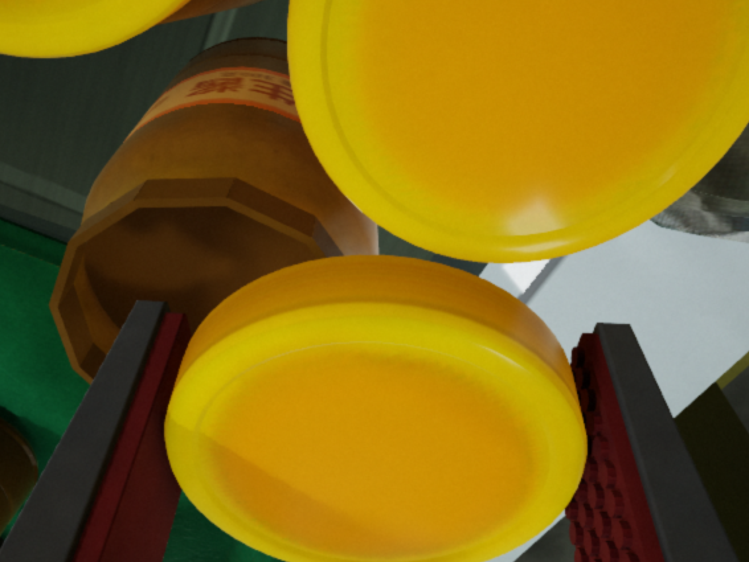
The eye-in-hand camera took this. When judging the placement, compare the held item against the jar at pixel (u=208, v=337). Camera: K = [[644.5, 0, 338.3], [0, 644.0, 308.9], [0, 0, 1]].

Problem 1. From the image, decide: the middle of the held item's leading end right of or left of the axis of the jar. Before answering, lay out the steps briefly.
Leading end at [372, 414], jar at [208, 337]
Gap along the axis ≈ 13.2 mm
Pushed straight on, it lands at [372, 358]
Its miss has a component of 165.6 px right
Scale that way ≈ 5.97 px/mm
Offset = 165.6 / 5.97 = 27.7 mm
Answer: Right
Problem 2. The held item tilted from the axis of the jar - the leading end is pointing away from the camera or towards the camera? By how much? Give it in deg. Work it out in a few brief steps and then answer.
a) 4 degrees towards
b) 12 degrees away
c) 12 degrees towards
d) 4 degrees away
If it were straight, the held item would be seen about 45° from end-on
It's seen about 49° from end-on
Its back end leans 49 - 45 = 4° away from the camera, so its leading end points towards the camera
Answer: a
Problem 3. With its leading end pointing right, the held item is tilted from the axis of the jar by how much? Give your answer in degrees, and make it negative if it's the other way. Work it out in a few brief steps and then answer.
Leading end at [372, 414]
10 mm back along its center line: [370, 468]
If it were straight, that would be at [372, 466]
The difference has a component of 0.9 px left
At about 7.1 px/mm, that's 0.9 / 7.1 = 0.1 mm
Its back end leans asin(0.1 / 10) = 1° that way, so its leading end points right
Answer: 1
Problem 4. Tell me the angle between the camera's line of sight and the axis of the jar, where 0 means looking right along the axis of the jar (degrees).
41
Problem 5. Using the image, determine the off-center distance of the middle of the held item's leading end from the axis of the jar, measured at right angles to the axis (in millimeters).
27.8
